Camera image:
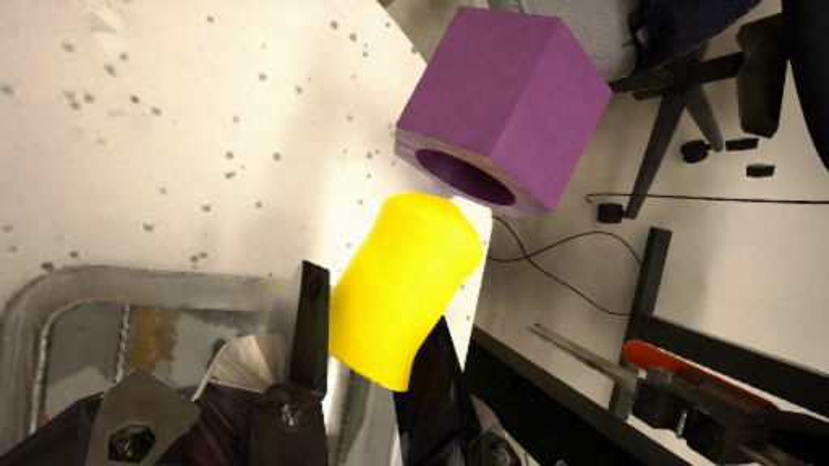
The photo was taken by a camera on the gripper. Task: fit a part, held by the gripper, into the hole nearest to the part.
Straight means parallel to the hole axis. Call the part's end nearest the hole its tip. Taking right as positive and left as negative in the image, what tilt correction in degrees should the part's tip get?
-5°
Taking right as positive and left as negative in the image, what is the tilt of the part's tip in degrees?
5°
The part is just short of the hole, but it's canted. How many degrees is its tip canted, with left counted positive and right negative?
-5°
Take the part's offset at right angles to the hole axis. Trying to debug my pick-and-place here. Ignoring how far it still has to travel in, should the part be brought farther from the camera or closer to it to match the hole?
Farther
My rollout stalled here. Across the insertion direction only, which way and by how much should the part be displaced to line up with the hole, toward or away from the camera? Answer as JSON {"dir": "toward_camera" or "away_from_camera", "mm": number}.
{"dir": "away_from_camera", "mm": 8}
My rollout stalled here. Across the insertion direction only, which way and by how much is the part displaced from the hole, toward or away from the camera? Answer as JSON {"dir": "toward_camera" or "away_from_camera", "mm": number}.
{"dir": "toward_camera", "mm": 8}
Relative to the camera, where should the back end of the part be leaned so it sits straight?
Away from the camera
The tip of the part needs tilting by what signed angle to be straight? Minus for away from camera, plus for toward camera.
+7°
